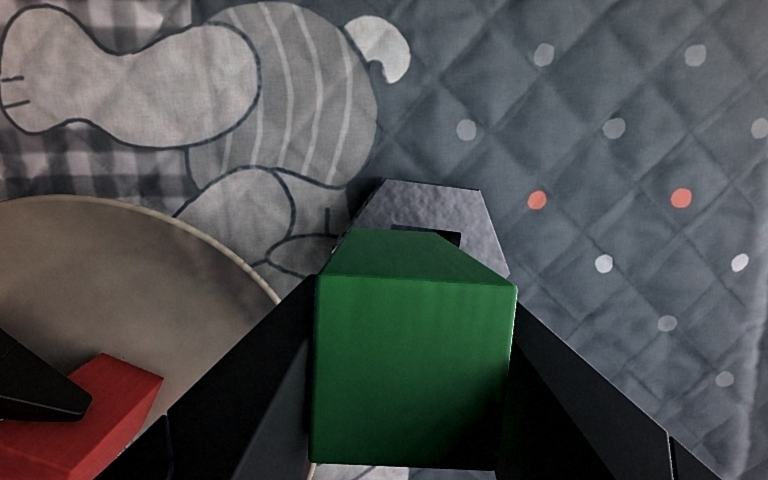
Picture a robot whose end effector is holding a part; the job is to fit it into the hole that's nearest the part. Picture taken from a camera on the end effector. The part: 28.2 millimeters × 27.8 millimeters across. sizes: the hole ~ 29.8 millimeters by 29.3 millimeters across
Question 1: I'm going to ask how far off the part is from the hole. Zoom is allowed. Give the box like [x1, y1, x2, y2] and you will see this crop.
[180, 110, 540, 470]
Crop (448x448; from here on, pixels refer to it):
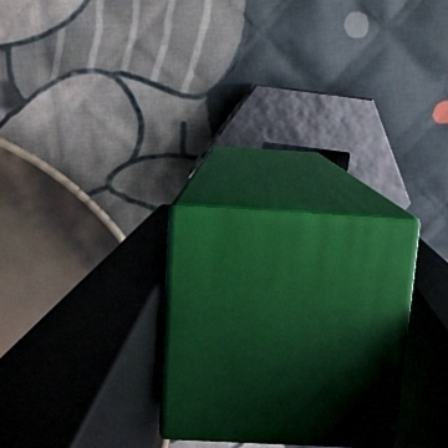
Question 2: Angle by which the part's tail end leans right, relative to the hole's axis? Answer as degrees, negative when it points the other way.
-1
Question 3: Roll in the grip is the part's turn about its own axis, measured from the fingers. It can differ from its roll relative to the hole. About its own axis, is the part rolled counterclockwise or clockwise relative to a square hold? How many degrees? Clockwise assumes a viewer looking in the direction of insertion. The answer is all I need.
1 deg clockwise
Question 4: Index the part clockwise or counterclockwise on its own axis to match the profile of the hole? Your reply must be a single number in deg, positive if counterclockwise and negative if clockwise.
-3
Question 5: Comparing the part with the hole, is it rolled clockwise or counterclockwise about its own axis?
Counterclockwise
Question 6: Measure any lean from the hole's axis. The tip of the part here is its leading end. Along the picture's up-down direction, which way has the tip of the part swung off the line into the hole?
Downward
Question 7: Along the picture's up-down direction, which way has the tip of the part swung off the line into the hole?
Downward
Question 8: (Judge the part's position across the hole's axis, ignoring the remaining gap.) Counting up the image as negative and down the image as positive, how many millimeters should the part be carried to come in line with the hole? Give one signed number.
+5 mm
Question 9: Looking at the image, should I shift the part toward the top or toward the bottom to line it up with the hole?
Shift it toward the bottom of the image.
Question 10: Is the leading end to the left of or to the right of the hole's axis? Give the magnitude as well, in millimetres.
14 mm left
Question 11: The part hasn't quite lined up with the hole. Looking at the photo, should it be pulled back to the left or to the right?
It should be pulled back to the right.
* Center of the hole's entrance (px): (300, 190)
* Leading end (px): (262, 202)
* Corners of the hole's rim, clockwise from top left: (262, 141), (350, 152), (336, 238), (251, 228)
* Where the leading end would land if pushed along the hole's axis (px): (256, 176)
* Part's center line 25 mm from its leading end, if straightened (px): (268, 234)
